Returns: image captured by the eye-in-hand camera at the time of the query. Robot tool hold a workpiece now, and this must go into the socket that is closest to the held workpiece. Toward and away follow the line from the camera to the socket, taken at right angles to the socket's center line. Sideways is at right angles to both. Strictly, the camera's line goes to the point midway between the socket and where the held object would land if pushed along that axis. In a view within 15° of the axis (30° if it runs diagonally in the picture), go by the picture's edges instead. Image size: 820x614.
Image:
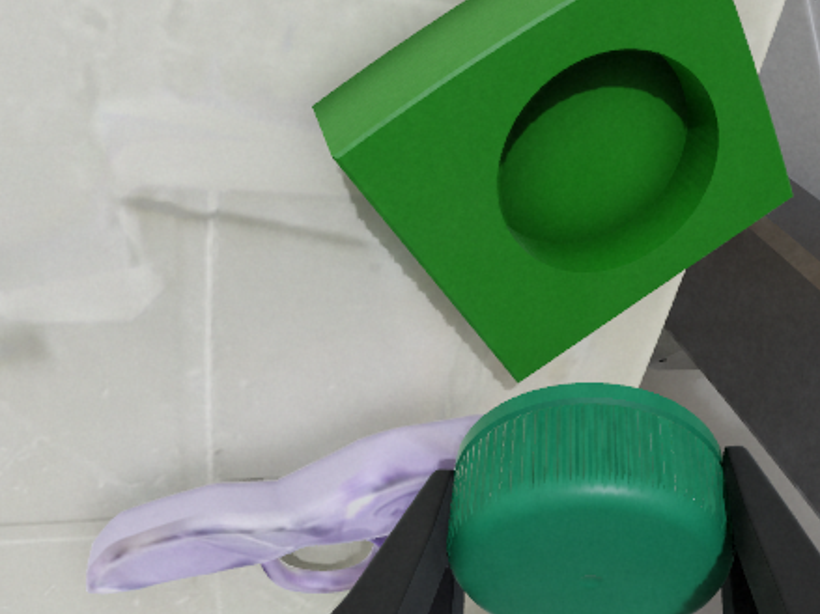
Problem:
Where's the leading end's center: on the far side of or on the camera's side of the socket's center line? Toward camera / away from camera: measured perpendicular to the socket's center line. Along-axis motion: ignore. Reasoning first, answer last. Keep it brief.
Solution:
Leading end at [589, 480], socket at [615, 167]
Gap along the axis ≈ 41.4 mm
Pushed straight in, it lands at [501, 331]
Its miss has a component of 58.3 px away from the camera
Scale that way ≈ 4.1 px/mm
Offset = 58.3 / 4.1 = 14.2 mm
=> far side
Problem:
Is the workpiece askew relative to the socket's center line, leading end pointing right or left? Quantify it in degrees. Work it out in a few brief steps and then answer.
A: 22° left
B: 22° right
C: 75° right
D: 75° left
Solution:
Leading end at [589, 480]
10 mm back along its center line: [589, 531]
If it were straight, that would be at [616, 526]
The difference has a component of 23.8 px left
At about 6.49 px/mm, that's 23.8 / 6.49 = 3.7 mm
Its back end leans asin(3.7 / 10) = 22° that way, so its leading end points right
=> B
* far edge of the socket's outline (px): [663, 243]
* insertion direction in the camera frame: [-0.36, -0.64, 0.68]
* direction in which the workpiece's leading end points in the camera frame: [0.06, -0.70, 0.71]
